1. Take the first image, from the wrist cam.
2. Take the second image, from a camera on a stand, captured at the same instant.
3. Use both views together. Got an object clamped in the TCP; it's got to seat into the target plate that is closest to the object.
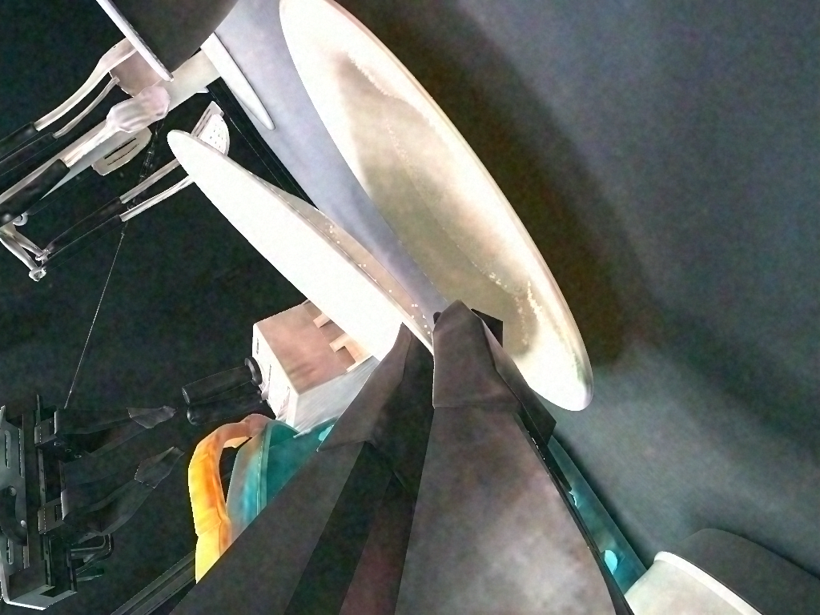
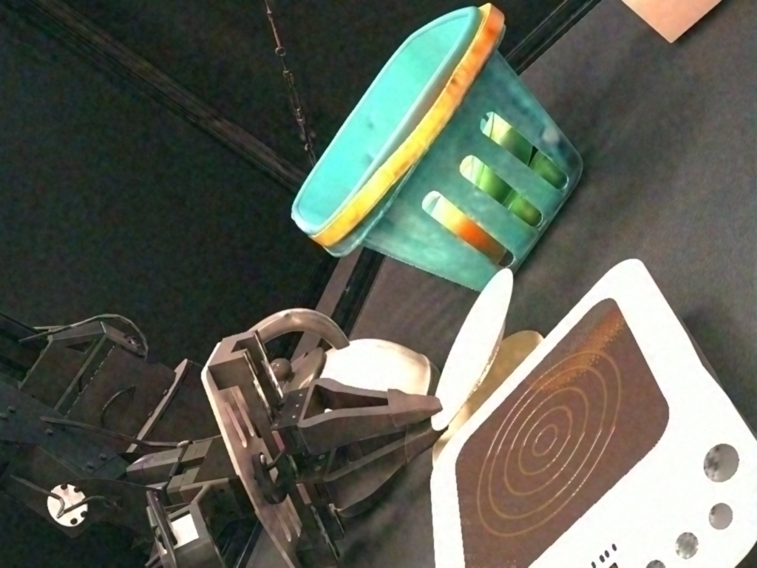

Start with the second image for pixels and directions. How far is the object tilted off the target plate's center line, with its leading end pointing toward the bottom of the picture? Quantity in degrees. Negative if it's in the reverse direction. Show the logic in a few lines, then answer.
Leading end at [484, 355]
10 mm back along its center line: [468, 347]
If it were straight, that would be at [470, 345]
The difference has a component of 3.0 px toward the bottom of the picture
At about 1.8 px/mm, that's 3.0 / 1.8 = 1.7 mm
Its back end leans asin(1.7 / 10) = 10° that way, so its leading end points toward the top of the picture
Answer: -10
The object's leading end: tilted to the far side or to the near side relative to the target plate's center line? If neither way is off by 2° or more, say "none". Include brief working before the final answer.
If it were straight, the object would be seen about 68° from end-on
It's seen about 77° from end-on
Its back end leans 77 - 68 = 9° to the far side, so its leading end points to the near side
Answer: Near side
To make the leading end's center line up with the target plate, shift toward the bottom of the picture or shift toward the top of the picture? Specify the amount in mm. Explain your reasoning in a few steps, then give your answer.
Leading end at [484, 355], target plate at [486, 404]
Gap along the axis ≈ 16.6 mm
Pushed straight in, it lands at [507, 370]
Its miss has a component of 39.4 px toward the top of the picture
Scale that way ≈ 1.79 px/mm
Offset = 39.4 / 1.79 = 22.0 mm
Answer: 22.0 mm down
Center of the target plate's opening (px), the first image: [423, 223]
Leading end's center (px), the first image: [353, 266]
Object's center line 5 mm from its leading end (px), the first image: [339, 281]
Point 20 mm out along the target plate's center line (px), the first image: [347, 279]
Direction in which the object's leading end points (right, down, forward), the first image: [0.65, -0.73, 0.19]
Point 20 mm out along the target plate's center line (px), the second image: [458, 385]
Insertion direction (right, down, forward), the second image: [0.80, 0.55, 0.24]
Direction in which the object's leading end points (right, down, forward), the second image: [0.91, 0.42, 0.09]
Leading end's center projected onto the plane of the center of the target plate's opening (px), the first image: [406, 227]
